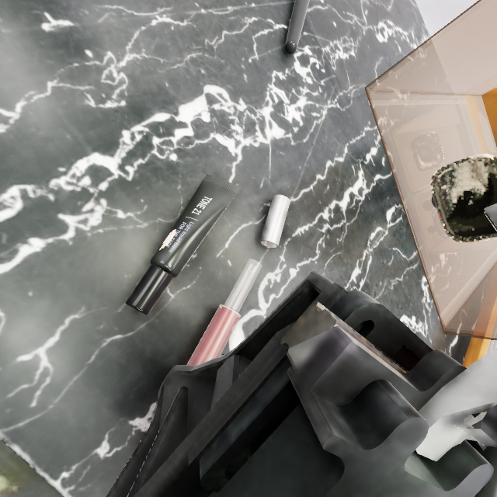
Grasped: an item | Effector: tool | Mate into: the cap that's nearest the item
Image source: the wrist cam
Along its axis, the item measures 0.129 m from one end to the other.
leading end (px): (255, 263)
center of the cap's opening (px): (268, 244)
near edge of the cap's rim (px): (269, 241)
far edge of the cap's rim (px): (267, 247)
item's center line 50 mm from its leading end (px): (219, 329)
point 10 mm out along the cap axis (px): (265, 256)
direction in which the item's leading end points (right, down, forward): [0.45, -0.80, 0.40]
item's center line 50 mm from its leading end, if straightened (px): (233, 335)
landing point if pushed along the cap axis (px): (262, 239)

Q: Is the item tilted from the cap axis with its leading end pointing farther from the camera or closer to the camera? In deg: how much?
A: farther, 6 degrees

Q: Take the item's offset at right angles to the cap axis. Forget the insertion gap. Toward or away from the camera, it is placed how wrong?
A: Too much toward the camera

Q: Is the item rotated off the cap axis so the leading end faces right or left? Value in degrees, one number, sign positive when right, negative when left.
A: 11

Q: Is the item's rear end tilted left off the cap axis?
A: yes
